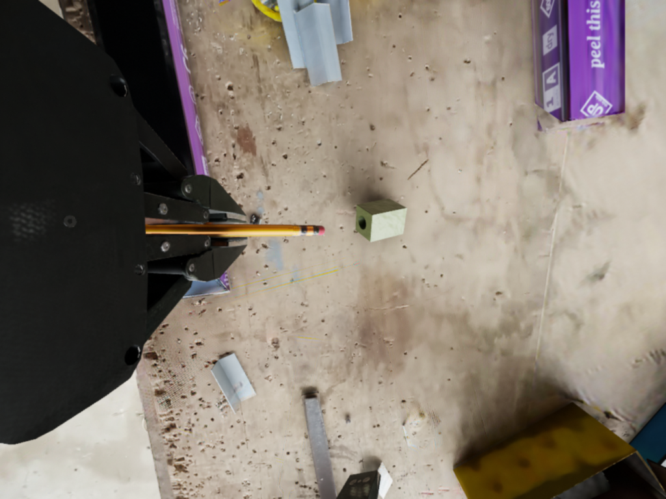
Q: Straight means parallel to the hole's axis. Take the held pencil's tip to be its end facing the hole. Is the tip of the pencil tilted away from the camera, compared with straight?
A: Yes

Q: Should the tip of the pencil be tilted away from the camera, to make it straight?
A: No

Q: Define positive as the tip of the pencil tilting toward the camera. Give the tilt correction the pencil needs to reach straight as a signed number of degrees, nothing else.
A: 5

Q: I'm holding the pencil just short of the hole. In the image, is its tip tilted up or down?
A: Down
